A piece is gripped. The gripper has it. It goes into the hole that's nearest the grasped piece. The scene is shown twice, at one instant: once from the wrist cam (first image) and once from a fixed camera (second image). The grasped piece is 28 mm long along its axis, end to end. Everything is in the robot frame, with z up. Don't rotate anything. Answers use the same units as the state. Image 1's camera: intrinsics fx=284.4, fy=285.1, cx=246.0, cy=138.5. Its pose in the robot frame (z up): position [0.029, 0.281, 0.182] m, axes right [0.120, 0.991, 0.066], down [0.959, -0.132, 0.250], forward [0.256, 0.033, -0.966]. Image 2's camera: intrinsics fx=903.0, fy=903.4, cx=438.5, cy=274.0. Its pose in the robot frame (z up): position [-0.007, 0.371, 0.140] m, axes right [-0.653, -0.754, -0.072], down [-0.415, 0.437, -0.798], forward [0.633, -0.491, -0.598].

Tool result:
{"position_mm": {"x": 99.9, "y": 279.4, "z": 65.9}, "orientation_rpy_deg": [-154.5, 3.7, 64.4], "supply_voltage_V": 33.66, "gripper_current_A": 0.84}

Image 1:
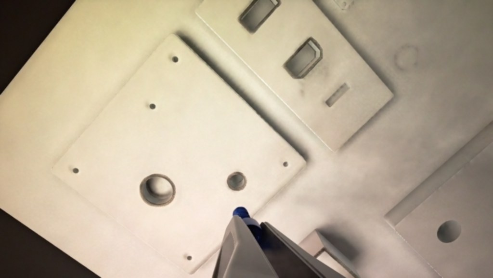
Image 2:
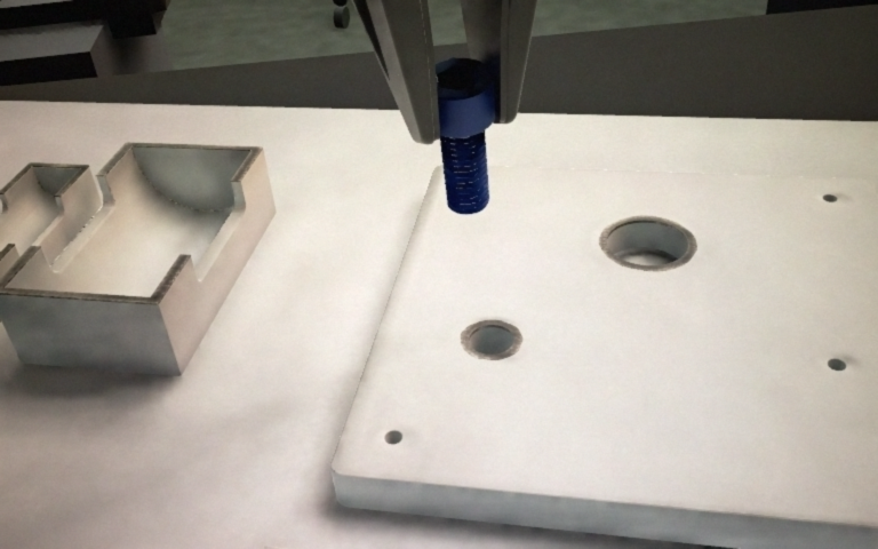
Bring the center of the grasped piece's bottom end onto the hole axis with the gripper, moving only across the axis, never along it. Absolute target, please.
{"x": 95.3, "y": 279.4, "z": 65.9}
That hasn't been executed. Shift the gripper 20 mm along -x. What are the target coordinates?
{"x": 79.9, "y": 279.4, "z": 65.9}
